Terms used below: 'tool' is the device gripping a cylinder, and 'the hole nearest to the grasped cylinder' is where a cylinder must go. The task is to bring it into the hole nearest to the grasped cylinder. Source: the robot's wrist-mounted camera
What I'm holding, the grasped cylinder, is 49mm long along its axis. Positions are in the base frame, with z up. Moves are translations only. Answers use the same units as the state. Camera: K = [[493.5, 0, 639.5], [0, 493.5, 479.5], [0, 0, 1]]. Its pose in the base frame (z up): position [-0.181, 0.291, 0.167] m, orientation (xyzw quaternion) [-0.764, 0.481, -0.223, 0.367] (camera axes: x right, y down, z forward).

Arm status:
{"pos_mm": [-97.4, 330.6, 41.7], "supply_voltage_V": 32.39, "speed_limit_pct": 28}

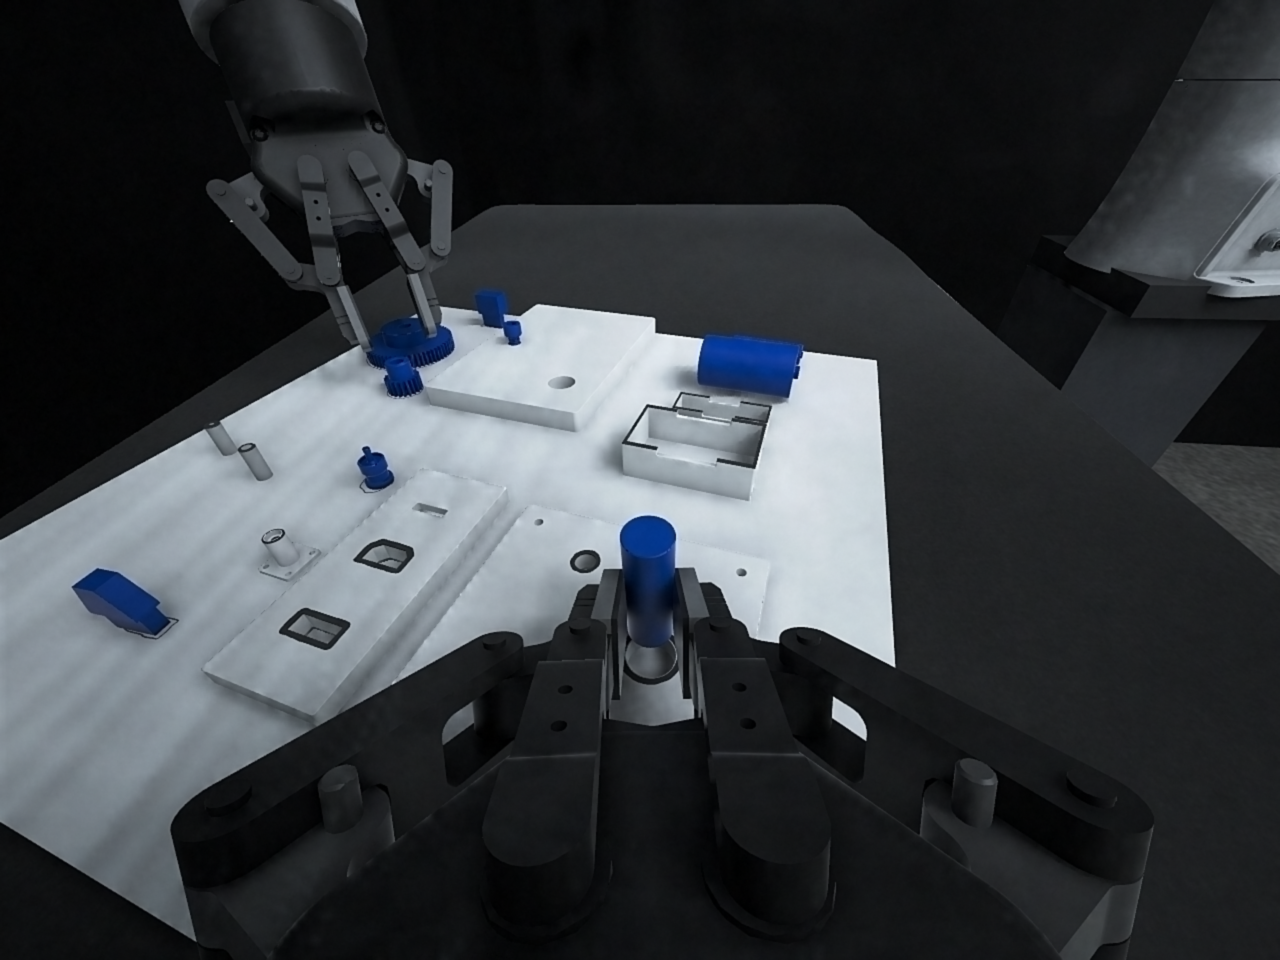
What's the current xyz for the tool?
[-97.4, 330.6, 41.7]
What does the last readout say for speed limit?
28%
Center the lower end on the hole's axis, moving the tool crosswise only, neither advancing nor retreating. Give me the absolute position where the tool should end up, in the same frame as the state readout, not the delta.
[-105.4, 326.7, 41.7]
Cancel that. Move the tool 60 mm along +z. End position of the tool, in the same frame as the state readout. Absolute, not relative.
[-97.4, 330.6, 101.7]
